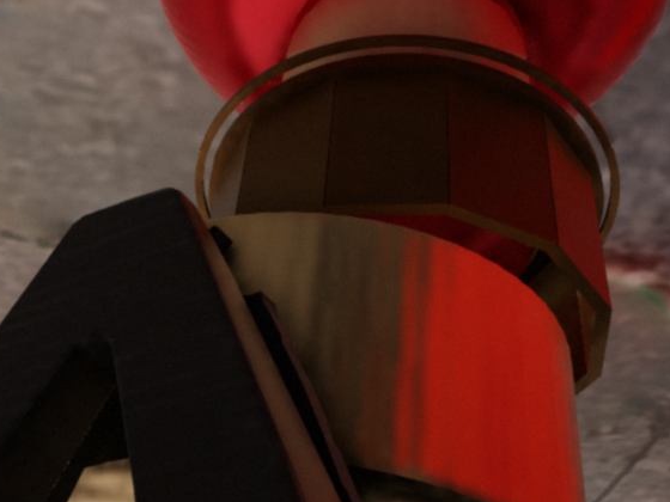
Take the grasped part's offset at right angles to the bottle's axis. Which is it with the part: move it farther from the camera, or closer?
Move it farther from the camera, 1 mm.
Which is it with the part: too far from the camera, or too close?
Too close to the camera, 1 mm.
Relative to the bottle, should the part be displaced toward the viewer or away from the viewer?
Away from the viewer
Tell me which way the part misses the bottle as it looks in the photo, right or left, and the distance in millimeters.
Left, 7 millimeters
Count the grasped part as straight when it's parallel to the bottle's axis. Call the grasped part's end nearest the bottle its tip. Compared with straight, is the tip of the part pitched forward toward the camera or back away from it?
The tip is pitched forward toward the camera.
